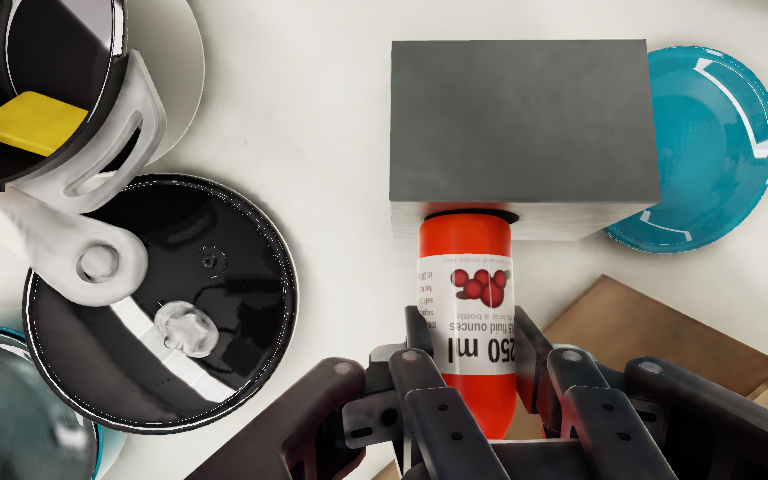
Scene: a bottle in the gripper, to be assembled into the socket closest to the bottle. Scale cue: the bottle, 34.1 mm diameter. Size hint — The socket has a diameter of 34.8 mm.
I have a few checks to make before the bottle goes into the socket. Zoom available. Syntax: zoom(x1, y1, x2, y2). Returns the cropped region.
zoom(310, 170, 600, 460)
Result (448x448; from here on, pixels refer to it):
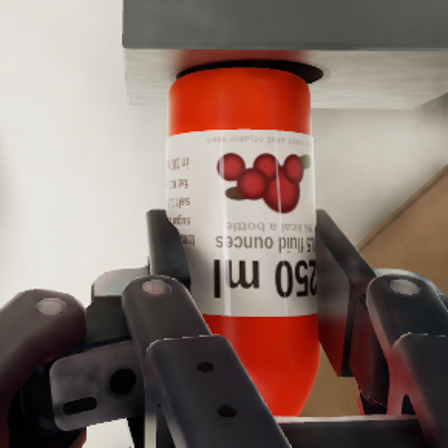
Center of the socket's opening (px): (248, 77)
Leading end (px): (237, 80)
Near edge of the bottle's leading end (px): (236, 64)
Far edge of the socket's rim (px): (248, 91)
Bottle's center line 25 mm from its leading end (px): (239, 184)
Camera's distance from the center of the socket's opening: 16.9 cm
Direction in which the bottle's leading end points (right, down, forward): [0.01, -0.98, 0.18]
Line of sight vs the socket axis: 77°
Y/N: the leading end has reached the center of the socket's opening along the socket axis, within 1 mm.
Yes
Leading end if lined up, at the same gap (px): (248, 79)
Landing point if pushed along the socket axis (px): (237, 77)
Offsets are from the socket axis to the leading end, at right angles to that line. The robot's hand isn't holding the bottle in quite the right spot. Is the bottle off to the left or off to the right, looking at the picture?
It's off to the left.
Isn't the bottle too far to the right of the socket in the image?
No
